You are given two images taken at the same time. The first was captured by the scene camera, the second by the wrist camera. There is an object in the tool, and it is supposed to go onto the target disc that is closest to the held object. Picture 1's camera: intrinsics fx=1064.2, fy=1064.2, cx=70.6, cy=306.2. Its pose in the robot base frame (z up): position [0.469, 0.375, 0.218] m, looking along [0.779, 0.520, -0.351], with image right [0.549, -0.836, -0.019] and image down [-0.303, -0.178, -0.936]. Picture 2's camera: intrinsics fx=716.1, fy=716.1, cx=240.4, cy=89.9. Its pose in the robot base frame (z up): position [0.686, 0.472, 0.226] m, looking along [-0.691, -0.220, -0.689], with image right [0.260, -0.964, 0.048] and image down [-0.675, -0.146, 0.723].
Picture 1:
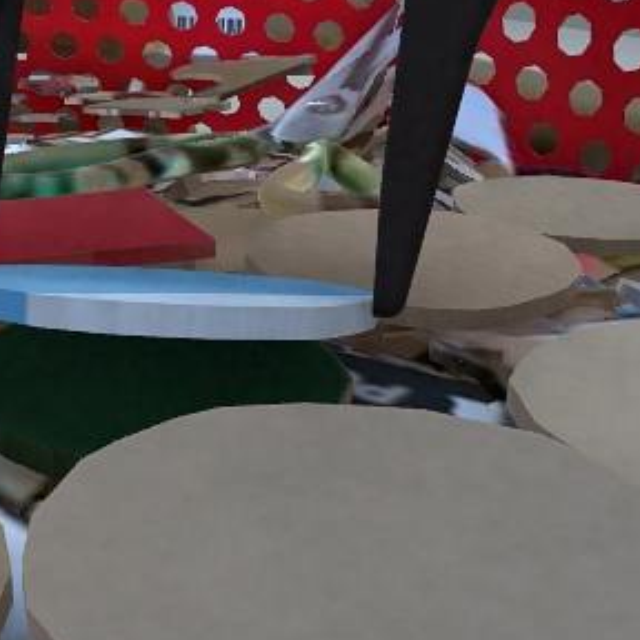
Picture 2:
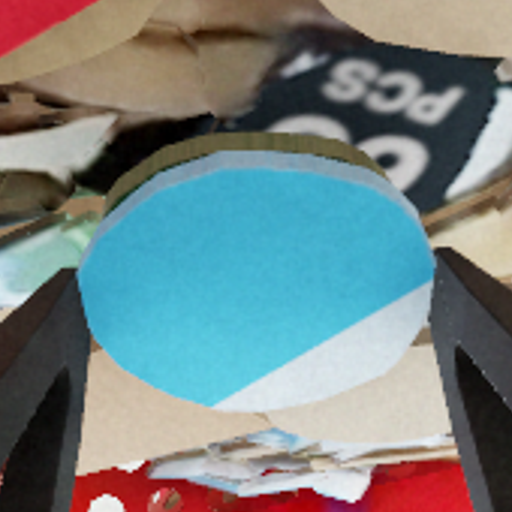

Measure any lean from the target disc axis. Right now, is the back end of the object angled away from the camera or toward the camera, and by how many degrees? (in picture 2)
Toward the camera, 15 degrees
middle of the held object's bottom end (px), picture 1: (155, 309)
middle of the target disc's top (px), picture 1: (152, 367)
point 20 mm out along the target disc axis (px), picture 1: (154, 224)
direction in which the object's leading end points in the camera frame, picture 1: [-0.05, 0.99, 0.11]
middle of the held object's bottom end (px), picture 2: (257, 285)
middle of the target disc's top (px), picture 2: (253, 244)
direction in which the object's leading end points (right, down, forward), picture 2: [-0.03, -0.52, 0.85]
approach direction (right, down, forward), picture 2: [-0.05, -0.72, 0.69]
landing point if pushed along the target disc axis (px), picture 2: (254, 242)
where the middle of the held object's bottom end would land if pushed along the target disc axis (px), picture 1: (154, 365)

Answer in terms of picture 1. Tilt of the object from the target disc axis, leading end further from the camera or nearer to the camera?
nearer

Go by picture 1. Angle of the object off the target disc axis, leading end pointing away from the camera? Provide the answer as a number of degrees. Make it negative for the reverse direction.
-15
